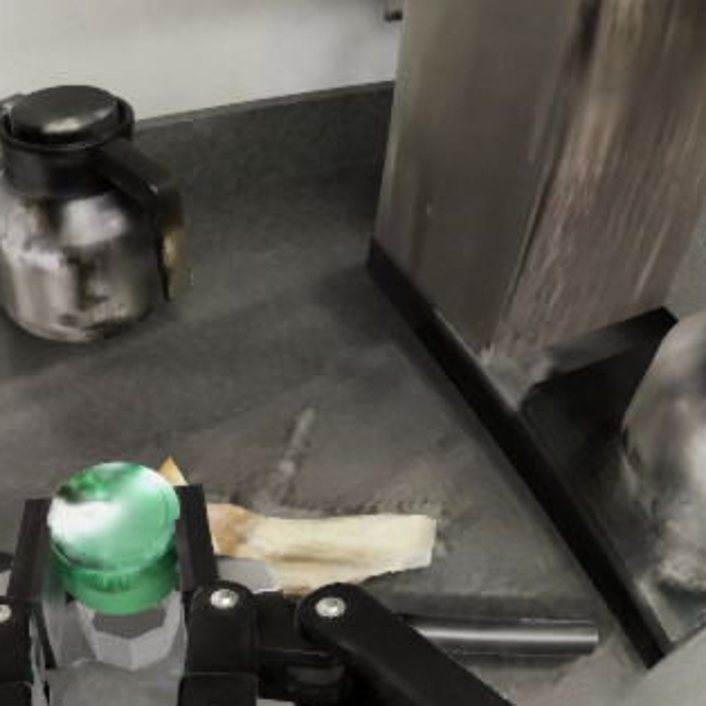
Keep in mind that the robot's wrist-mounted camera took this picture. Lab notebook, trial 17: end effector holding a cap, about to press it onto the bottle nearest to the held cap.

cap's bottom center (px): [122, 560]
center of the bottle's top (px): [127, 600]
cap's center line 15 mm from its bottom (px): [114, 525]
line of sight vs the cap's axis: 32°
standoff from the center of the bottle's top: 9.9 mm
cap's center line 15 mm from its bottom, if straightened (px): [118, 526]
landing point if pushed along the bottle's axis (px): [124, 579]
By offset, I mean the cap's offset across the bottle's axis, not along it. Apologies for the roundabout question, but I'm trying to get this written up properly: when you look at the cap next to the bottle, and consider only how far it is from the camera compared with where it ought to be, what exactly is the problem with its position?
It's too far from the camera
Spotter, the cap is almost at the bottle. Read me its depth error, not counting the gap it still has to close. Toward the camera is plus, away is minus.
-6.0 mm
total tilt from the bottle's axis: 3°
